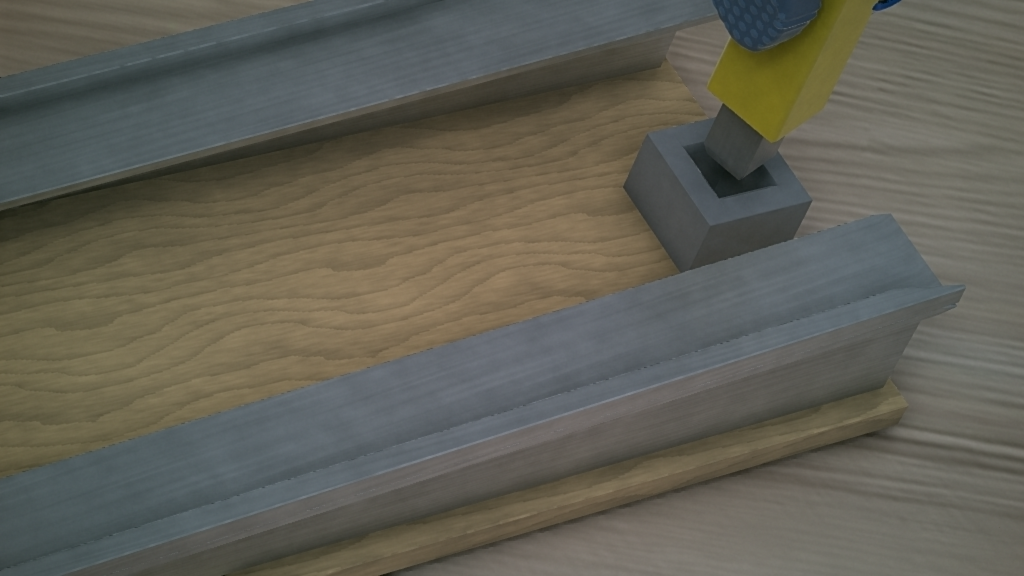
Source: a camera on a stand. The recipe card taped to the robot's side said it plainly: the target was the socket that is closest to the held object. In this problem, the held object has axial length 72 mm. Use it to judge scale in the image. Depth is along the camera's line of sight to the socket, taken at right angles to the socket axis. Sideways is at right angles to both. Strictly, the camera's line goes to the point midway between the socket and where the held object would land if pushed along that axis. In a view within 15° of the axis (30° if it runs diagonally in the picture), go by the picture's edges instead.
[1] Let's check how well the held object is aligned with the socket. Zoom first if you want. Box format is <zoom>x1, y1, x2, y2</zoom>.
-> <zoom>600, 20, 820, 240</zoom>
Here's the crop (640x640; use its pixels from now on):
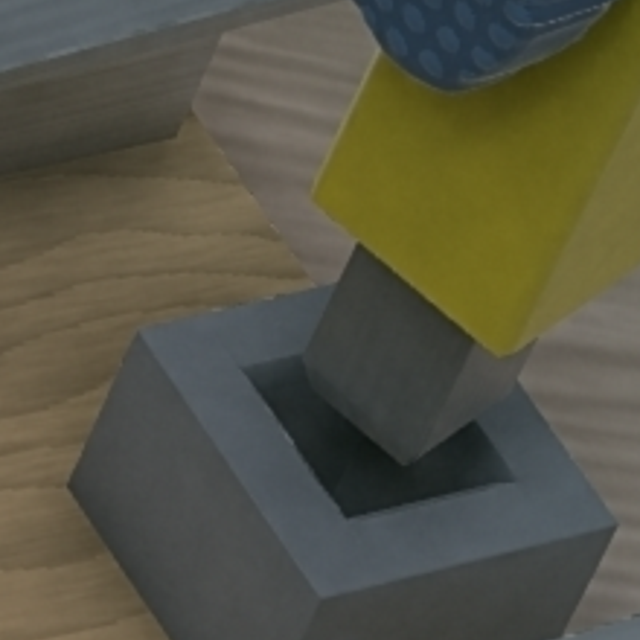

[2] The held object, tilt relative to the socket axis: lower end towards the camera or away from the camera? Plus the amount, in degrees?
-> 0°

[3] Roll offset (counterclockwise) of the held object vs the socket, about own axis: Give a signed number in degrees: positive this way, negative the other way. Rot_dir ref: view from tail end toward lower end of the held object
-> +19
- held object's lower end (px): (393, 401)
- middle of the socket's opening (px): (379, 425)
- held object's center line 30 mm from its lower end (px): (527, 127)
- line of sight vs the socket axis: 47°
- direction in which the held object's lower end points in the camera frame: [-0.28, 0.64, 0.71]
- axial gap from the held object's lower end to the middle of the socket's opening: 3 mm
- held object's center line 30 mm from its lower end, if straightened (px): (525, 128)
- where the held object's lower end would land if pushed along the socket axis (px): (381, 426)
